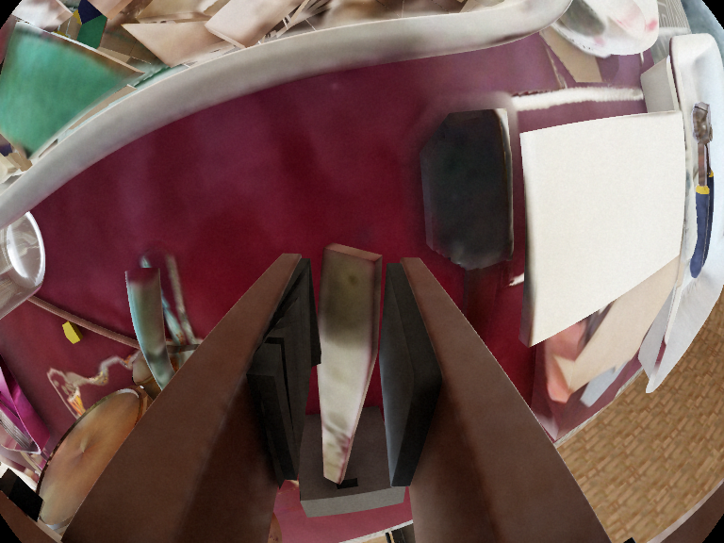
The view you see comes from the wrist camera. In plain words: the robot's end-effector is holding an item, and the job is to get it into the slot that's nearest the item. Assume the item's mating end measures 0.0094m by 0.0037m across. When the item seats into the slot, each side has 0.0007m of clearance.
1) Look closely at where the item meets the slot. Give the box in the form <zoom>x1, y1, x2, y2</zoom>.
<zoom>290, 420, 390, 520</zoom>
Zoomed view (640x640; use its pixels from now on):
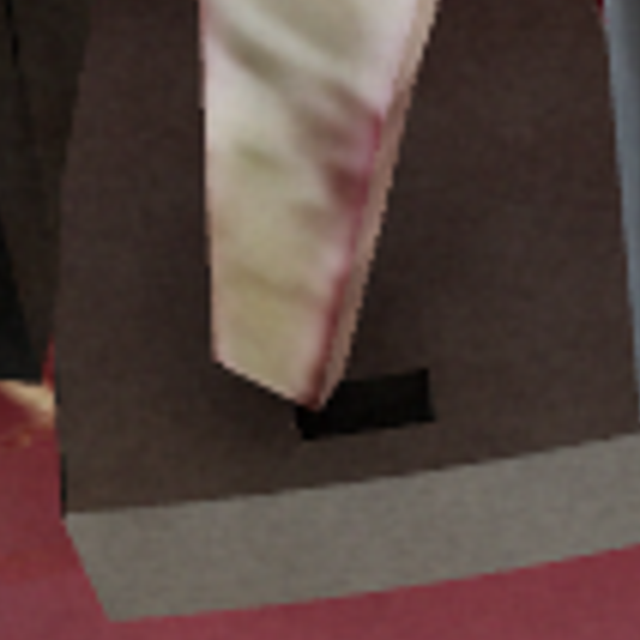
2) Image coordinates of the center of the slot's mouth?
(363, 405)
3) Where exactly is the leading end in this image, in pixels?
(278, 368)
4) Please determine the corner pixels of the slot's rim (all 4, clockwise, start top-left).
(288, 388), (428, 368), (440, 421), (297, 442)
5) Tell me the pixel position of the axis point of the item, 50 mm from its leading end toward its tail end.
(302, 33)
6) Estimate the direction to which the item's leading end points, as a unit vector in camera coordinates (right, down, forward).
[-0.10, 0.88, 0.47]
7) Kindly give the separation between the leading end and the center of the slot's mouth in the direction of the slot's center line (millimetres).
4.7 mm
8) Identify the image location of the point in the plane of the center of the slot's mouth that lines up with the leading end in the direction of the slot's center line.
(284, 397)
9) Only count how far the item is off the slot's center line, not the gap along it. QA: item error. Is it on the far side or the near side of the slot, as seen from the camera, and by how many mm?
Far side, 1.7 mm
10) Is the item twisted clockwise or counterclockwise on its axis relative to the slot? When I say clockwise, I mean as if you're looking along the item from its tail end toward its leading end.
Clockwise
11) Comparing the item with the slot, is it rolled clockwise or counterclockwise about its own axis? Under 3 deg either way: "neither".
Clockwise
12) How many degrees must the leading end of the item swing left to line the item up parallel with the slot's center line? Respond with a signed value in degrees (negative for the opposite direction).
-6
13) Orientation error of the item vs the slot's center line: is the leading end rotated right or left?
Left
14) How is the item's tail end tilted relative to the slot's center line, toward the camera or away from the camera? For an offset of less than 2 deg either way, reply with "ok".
Toward
